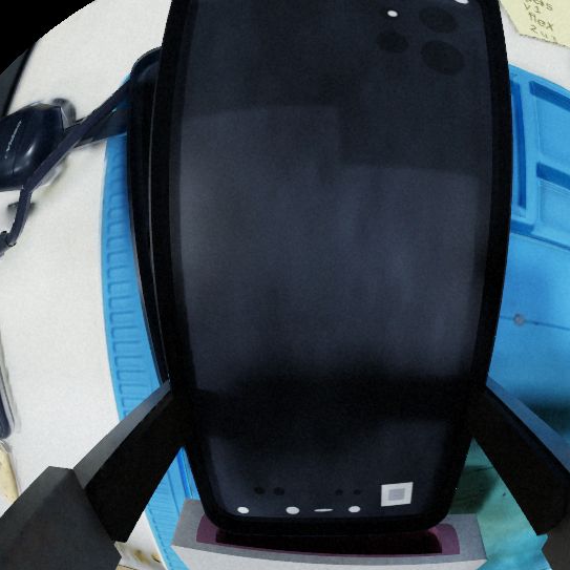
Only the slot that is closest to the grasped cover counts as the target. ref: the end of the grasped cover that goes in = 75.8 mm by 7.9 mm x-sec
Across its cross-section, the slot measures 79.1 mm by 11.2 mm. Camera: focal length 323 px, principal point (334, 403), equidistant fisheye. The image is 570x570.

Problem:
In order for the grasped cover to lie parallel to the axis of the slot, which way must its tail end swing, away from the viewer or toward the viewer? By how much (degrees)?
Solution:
toward, 12°
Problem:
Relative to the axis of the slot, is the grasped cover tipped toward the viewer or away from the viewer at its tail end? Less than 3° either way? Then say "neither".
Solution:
away
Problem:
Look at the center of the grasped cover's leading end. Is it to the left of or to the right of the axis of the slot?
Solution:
left
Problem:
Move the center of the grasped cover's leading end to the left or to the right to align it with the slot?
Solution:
right
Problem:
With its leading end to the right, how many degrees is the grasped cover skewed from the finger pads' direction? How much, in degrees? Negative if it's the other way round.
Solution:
-1
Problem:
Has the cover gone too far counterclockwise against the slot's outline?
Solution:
Yes
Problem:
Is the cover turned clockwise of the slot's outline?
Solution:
No.
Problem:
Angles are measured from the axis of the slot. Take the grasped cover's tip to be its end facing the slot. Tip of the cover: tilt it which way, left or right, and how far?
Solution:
5° to the left
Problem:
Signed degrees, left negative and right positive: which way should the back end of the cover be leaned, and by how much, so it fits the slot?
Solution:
+5°
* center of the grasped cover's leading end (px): (327, 529)
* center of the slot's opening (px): (331, 539)
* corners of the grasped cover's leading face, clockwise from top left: (229, 517), (423, 516), (429, 532), (224, 534)
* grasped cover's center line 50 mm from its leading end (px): (328, 387)
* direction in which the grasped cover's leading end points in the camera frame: [-0.02, 0.88, 0.47]
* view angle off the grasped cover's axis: 39°
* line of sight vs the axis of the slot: 26°
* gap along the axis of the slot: 7 mm
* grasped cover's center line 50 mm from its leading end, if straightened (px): (344, 415)
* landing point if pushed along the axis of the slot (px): (325, 538)
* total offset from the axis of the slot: 2 mm
